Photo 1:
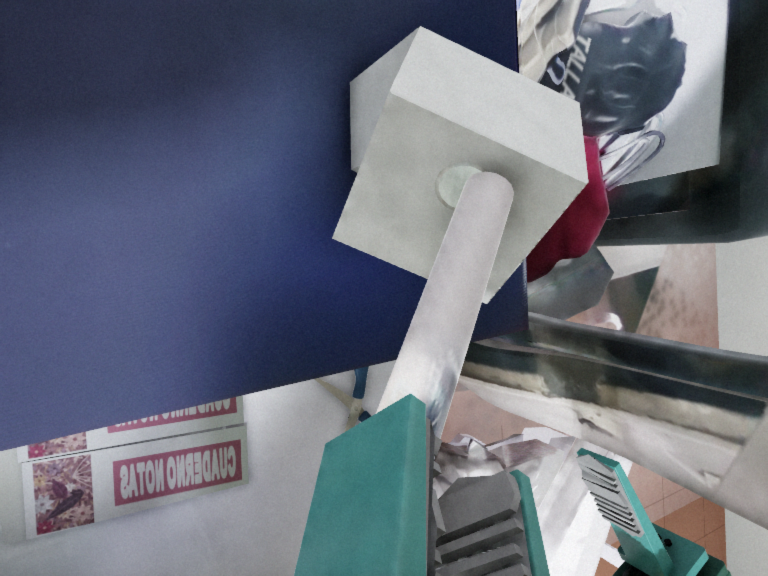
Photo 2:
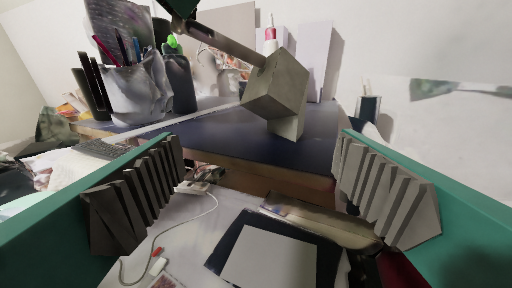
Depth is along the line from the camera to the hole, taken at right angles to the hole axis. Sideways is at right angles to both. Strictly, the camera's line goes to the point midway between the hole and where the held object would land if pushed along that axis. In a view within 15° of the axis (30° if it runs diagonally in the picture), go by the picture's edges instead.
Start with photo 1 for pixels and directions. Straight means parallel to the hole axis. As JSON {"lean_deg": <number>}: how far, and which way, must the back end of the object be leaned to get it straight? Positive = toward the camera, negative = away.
{"lean_deg": 9}
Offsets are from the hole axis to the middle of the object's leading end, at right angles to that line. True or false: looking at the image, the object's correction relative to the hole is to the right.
False
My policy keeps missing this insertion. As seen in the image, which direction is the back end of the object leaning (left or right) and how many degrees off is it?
Left, 8 degrees
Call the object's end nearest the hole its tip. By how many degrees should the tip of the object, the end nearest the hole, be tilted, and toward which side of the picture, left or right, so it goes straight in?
8° to the left
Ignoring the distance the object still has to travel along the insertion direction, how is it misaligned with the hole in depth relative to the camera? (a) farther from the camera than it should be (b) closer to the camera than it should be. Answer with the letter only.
b
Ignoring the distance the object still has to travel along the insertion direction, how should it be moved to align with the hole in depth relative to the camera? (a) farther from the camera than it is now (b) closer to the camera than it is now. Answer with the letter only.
a
